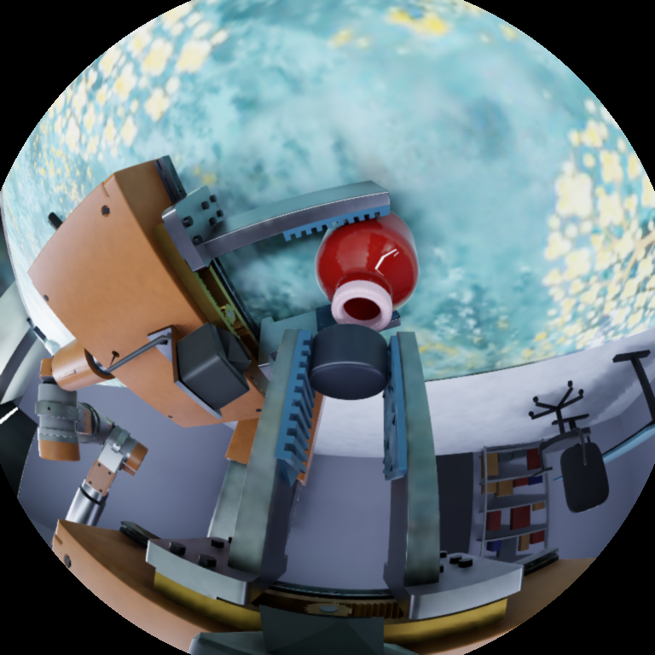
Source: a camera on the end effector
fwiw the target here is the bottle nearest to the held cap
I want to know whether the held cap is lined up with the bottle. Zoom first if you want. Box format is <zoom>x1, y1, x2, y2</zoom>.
<zoom>260, 230, 440, 410</zoom>
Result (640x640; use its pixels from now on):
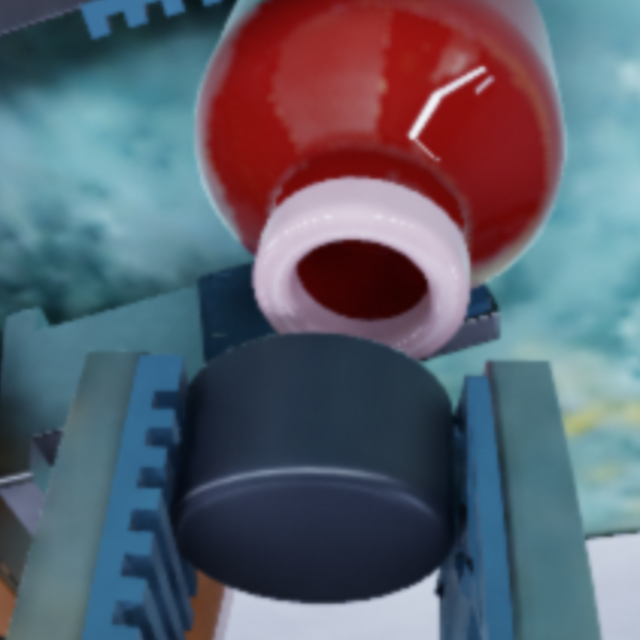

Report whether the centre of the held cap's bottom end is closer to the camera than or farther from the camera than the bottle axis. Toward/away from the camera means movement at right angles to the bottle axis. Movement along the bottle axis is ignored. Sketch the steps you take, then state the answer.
Leading end at (317, 420), bottle at (358, 299)
Gap along the axis ≈ 11.2 mm
Pushed straight on, it lands at (332, 335)
Its miss has a component of 39.2 px farther from the camera
Scale that way ≈ 6.86 px/mm
Offset = 39.2 / 6.86 = 5.7 mm
Final answer: Farther

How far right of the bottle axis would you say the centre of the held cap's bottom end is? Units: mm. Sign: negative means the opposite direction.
-2.0
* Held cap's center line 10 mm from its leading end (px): (312, 511)
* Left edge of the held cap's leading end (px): (182, 408)
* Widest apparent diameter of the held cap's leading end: 270 px
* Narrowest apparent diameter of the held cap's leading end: 161 px
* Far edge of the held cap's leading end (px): (306, 490)
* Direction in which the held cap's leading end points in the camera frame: [0.09, -0.76, 0.65]
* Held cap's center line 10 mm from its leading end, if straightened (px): (302, 508)
